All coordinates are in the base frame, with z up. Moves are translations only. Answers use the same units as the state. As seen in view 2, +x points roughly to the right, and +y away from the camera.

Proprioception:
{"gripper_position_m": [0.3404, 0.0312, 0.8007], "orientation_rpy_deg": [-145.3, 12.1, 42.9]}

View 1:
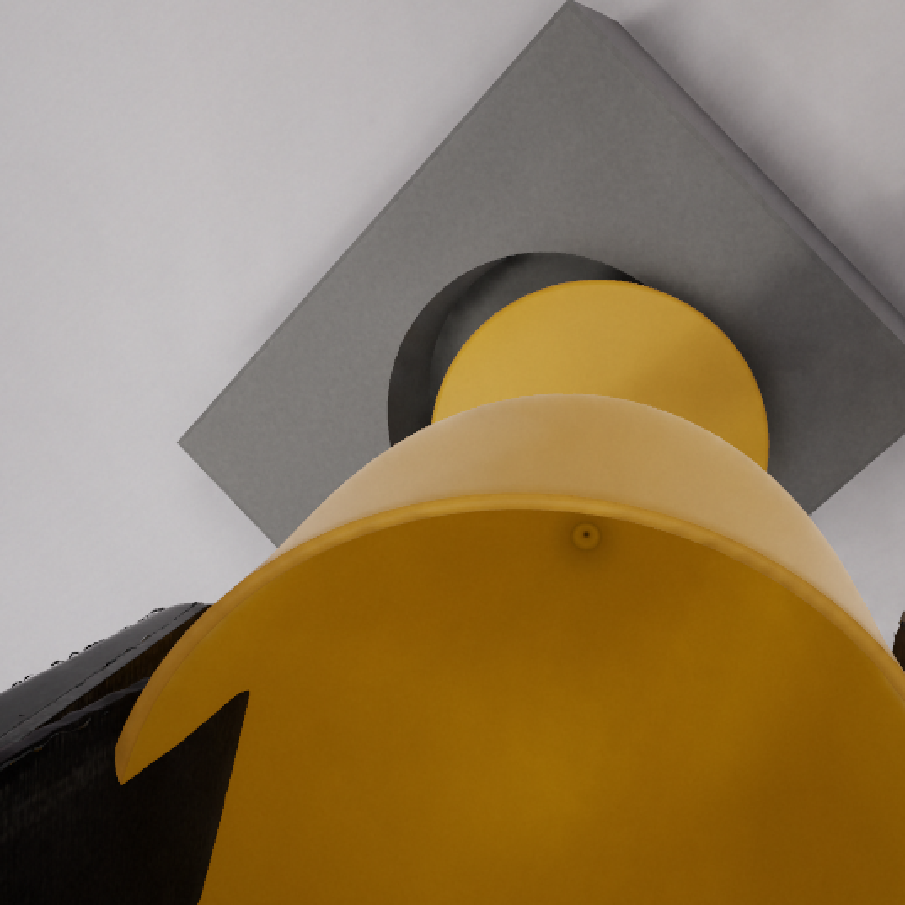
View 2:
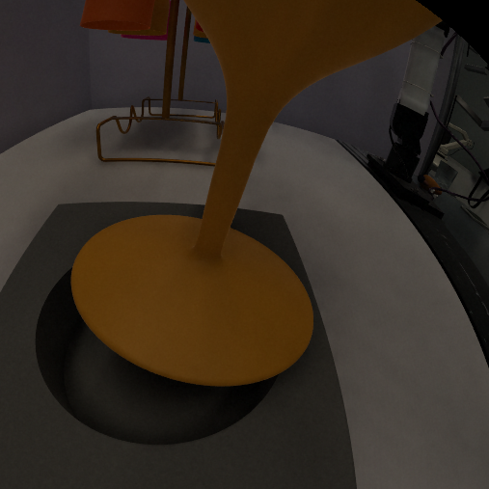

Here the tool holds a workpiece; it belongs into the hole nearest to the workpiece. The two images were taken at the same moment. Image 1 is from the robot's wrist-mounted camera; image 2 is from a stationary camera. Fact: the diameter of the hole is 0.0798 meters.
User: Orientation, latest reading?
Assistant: [-145.3, 12.1, 42.9]
